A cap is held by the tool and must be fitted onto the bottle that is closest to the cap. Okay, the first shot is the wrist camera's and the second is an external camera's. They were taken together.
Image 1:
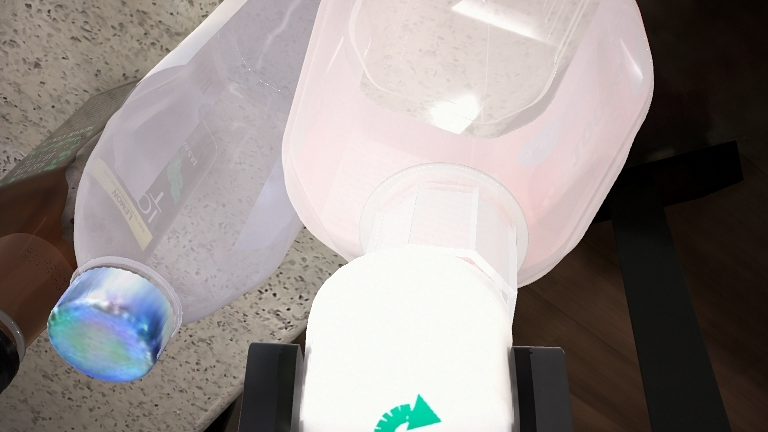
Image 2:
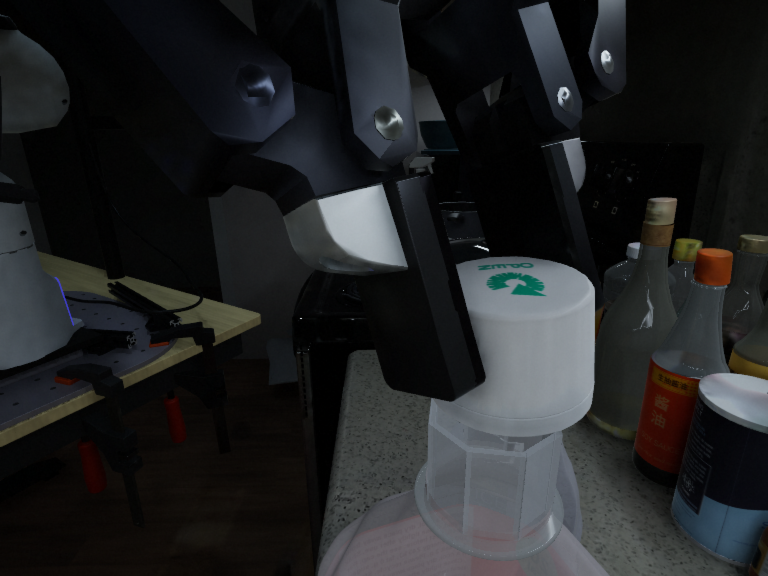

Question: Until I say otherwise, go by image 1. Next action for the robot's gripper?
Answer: Swing the cap's rear end 6 deg left, pivoting on its leading end. Move the cap 4 mm right. Then push it straight on.
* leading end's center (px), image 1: (409, 329)
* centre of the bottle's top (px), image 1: (435, 309)
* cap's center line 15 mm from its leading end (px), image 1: (408, 397)
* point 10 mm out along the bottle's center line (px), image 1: (430, 350)
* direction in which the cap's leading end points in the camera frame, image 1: [0.03, -0.54, 0.84]
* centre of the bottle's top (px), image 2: (492, 413)
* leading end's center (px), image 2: (506, 383)
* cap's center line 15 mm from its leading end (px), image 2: (507, 320)
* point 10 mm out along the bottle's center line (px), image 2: (495, 371)
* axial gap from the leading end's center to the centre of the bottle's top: 6 mm
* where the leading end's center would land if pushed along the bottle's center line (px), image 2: (504, 406)
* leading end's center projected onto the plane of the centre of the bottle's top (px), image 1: (412, 307)
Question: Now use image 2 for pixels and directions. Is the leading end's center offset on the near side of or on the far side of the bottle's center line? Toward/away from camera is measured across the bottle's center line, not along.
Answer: far side
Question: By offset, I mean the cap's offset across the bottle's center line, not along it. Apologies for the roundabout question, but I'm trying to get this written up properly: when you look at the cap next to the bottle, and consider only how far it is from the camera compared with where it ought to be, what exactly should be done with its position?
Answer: Move it closer to the camera
